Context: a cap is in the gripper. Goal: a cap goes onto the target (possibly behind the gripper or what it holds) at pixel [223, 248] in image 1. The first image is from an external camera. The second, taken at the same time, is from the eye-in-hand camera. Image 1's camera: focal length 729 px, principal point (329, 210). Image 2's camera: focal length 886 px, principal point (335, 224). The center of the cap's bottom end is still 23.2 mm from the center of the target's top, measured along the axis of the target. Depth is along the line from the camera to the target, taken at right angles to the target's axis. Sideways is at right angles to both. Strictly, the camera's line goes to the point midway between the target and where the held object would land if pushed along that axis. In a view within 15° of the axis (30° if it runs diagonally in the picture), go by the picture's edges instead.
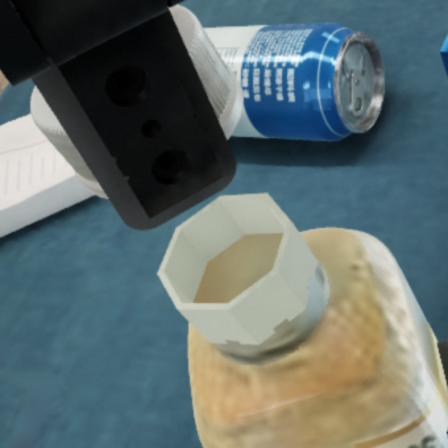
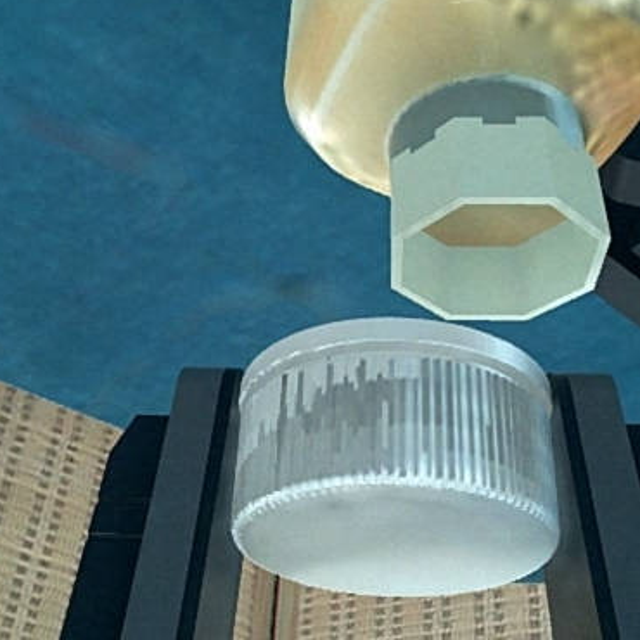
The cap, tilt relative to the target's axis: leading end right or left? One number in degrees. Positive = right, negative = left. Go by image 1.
-1
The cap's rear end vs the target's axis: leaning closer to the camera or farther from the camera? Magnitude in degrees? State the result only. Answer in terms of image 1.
0 degrees
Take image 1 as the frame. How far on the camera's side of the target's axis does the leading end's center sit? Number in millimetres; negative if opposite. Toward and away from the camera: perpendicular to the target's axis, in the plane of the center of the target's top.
-14.1
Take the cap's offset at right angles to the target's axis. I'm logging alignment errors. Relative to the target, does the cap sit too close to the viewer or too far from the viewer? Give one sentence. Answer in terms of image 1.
It sits too far from the viewer.
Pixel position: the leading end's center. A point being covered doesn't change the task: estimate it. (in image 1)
(160, 129)
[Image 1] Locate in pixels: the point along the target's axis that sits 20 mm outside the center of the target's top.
(175, 188)
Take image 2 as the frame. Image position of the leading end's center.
(393, 399)
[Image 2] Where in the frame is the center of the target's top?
(495, 264)
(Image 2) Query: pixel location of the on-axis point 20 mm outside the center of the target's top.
(506, 394)
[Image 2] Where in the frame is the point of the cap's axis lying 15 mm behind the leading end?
(393, 523)
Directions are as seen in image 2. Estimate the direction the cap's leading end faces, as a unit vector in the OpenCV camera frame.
[0.04, -0.78, 0.63]
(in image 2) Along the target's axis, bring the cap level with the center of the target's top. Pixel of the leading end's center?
(393, 244)
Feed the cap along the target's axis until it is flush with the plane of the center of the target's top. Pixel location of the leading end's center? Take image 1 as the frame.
(214, 200)
